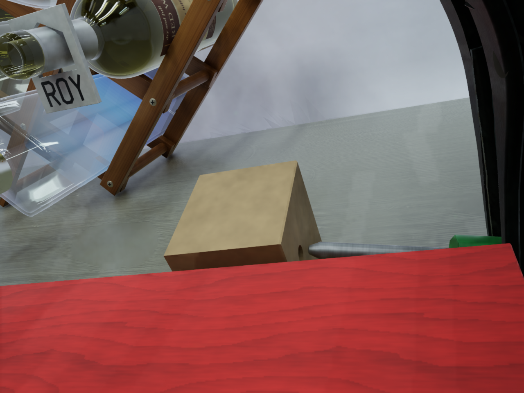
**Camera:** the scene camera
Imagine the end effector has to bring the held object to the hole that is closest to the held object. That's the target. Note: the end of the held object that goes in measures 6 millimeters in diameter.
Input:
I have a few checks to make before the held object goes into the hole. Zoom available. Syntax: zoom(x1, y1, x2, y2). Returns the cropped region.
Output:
zoom(290, 170, 430, 310)
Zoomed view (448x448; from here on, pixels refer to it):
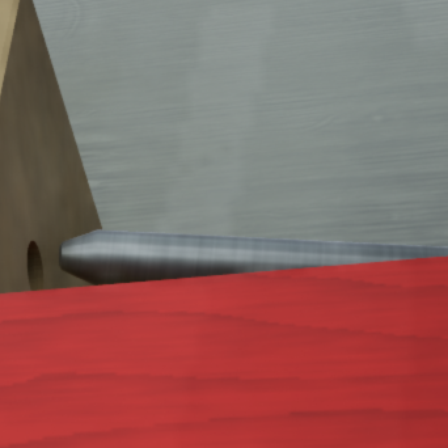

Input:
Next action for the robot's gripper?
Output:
Tilt the held object's rear end 8 deg toward the top of the picture and 13 deg to the near side, pivoting on its leading end. Move the held object 0.14 cm toward the bottom of the picture and 0.14 cm to the near side. Then slide it straight in.

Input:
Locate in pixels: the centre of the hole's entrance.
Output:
(35, 271)

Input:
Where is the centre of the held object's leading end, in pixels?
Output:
(59, 255)

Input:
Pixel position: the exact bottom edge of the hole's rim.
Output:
(38, 303)

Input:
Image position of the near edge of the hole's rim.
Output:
(27, 272)

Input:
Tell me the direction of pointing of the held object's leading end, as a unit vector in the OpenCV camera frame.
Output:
[-0.99, -0.04, 0.11]

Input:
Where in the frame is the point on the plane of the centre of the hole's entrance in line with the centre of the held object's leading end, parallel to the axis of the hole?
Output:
(37, 257)
